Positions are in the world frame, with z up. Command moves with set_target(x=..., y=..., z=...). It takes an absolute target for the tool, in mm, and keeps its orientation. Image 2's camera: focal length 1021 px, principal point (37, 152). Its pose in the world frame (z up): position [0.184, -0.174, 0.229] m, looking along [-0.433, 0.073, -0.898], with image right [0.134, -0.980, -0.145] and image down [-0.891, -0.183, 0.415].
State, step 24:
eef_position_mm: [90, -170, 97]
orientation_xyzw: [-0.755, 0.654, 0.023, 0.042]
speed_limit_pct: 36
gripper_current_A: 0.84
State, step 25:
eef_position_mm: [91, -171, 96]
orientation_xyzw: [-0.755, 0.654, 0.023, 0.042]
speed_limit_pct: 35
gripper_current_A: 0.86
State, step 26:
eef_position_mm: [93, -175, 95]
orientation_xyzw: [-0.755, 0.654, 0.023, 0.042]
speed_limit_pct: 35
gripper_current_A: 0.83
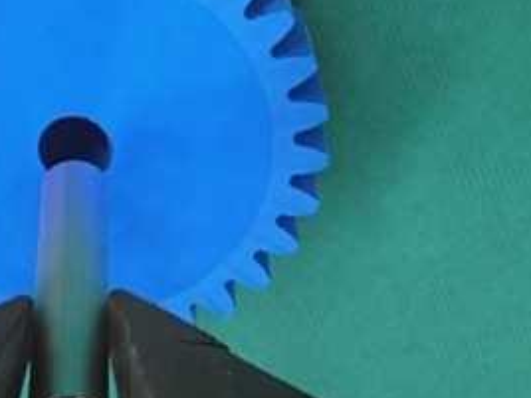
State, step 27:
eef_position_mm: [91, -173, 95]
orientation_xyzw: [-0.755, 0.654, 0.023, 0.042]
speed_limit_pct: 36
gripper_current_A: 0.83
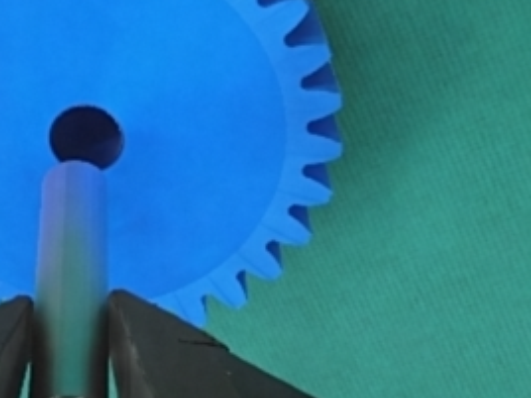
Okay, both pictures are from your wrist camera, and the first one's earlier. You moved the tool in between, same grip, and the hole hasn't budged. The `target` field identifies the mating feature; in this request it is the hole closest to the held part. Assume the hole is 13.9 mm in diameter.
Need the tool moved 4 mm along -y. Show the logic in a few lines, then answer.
Now at [91, -173, 95]
Move by [0, -4, 0]
x: 91 + 0 = 91
y: -173 - 4 = -177
z: 95 + 0 = 95
Answer: set_target(x=91, y=-177, z=95)
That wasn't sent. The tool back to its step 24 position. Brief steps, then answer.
Now at [91, -173, 95]
Move by [-1, 3, 2]
x: 91 - 1 = 90
y: -173 + 3 = -170
z: 95 + 2 = 97
Answer: set_target(x=90, y=-170, z=97)
